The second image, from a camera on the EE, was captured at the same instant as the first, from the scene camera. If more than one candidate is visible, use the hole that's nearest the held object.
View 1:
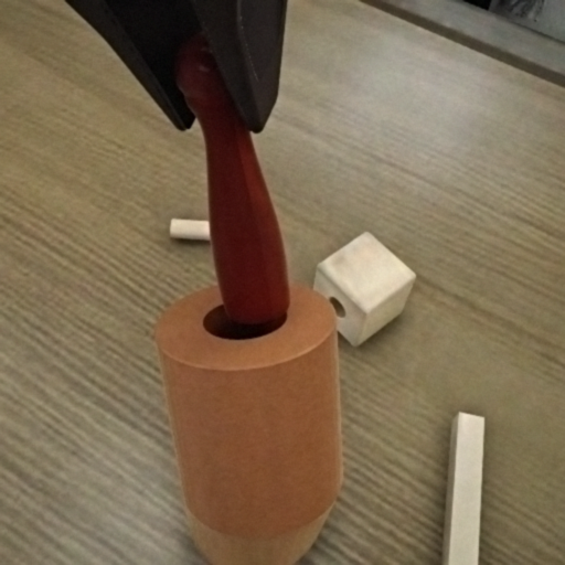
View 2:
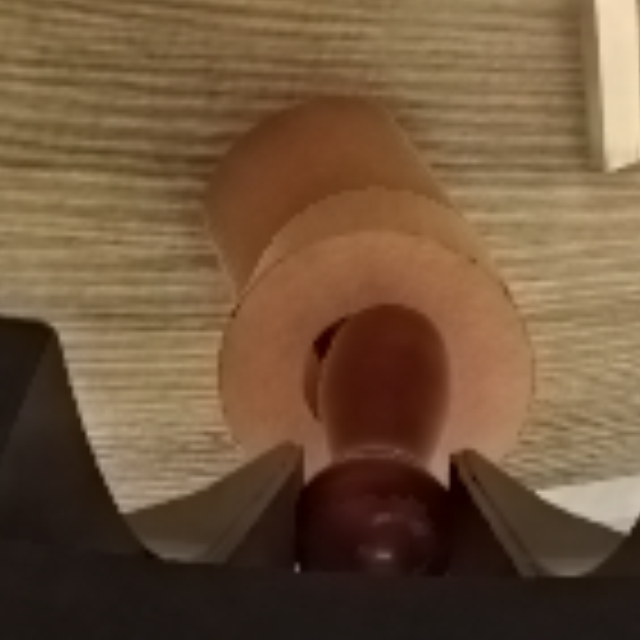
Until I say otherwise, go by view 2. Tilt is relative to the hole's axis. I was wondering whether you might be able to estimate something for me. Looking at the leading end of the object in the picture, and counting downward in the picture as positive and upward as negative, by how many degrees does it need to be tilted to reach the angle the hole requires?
+6°
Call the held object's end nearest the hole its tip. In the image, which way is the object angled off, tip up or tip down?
Tip up
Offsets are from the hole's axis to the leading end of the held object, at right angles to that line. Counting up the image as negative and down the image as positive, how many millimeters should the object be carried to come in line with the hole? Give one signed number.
+4.3 mm
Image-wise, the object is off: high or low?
High
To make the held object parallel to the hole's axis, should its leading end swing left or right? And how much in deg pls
Left, 1 degree
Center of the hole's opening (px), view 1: (245, 318)
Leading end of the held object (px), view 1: (258, 307)
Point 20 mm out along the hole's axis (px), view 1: (237, 249)
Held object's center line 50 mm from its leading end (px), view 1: (226, 127)
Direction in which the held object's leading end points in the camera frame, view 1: [0.13, 0.86, 0.49]
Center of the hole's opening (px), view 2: (376, 380)
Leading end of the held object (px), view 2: (389, 355)
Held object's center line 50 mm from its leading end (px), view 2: (380, 487)
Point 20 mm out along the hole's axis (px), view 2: (375, 414)
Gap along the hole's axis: 1.3 mm
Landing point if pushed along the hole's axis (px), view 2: (389, 353)
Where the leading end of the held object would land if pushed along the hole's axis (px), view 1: (258, 311)
